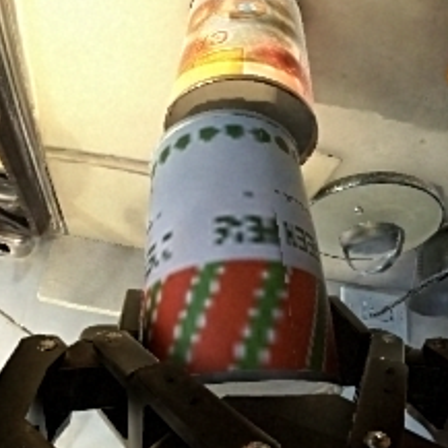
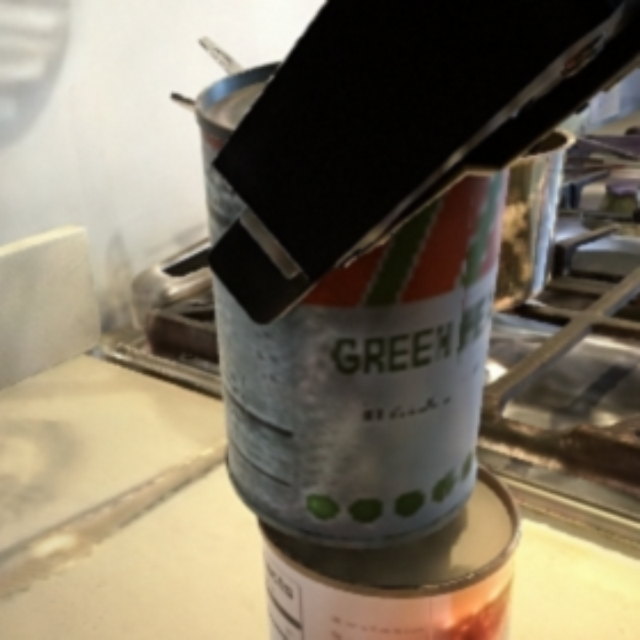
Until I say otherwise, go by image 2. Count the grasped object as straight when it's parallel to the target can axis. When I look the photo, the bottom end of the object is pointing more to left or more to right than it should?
left
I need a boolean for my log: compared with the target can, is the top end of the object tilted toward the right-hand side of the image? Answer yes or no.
yes
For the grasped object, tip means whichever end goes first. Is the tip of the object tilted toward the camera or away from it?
away
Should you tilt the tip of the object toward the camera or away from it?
toward
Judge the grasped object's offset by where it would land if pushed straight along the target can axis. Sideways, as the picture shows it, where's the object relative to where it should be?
Too far left
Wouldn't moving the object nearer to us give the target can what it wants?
Yes
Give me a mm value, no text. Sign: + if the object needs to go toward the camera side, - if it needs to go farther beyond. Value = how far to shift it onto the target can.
12.0
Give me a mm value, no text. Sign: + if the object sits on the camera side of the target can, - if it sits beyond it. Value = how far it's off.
-12.0
